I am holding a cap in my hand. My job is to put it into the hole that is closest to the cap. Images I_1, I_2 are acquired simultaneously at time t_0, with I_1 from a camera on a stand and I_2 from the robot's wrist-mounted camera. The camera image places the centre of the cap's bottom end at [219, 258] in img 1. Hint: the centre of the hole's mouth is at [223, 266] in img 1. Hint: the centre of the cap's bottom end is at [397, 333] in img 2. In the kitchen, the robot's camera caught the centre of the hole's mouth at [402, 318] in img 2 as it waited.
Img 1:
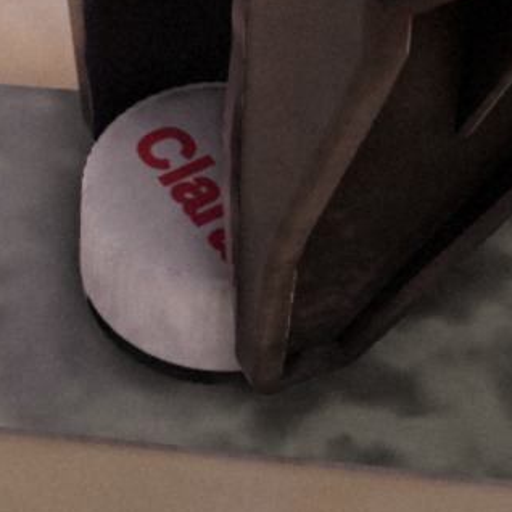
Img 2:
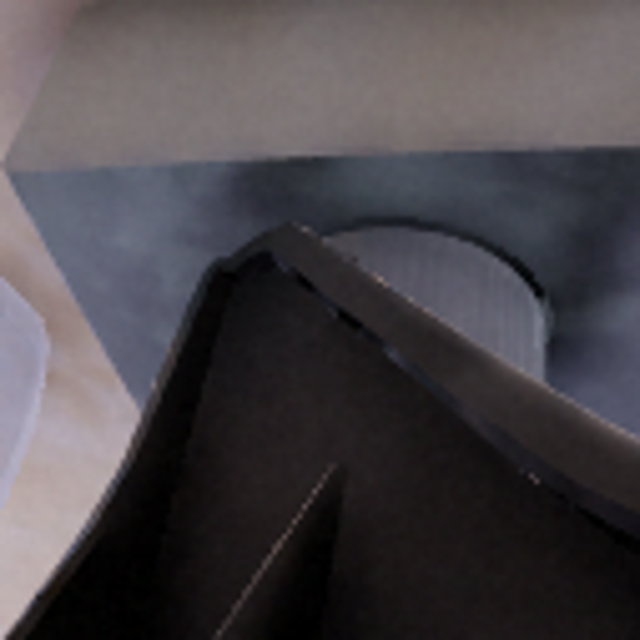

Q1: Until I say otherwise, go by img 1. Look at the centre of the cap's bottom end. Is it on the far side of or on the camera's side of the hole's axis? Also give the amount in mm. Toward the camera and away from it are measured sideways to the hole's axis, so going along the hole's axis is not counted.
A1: Camera's side, 0.1 mm
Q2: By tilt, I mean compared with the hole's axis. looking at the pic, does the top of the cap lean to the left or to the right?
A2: right
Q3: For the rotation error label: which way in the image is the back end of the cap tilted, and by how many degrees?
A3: Right, 4°
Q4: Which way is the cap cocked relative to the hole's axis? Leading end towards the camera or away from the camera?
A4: Towards
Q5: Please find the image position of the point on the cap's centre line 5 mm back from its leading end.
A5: [221, 228]
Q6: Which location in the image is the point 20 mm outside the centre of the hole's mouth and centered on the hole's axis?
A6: [220, 152]
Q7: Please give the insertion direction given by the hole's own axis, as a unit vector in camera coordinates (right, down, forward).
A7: [0.09, 0.64, 0.76]
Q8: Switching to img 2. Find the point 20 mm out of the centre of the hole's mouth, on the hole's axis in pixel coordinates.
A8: [380, 484]
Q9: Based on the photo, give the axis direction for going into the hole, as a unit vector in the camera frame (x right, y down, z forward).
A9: [0.08, -0.78, 0.62]
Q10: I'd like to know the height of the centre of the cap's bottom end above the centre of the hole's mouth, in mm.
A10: 1.8 mm
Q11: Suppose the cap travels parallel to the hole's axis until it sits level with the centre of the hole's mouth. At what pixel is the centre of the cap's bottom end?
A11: [399, 319]
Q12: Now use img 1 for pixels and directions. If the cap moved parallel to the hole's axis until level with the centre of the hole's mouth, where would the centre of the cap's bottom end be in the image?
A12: [219, 267]
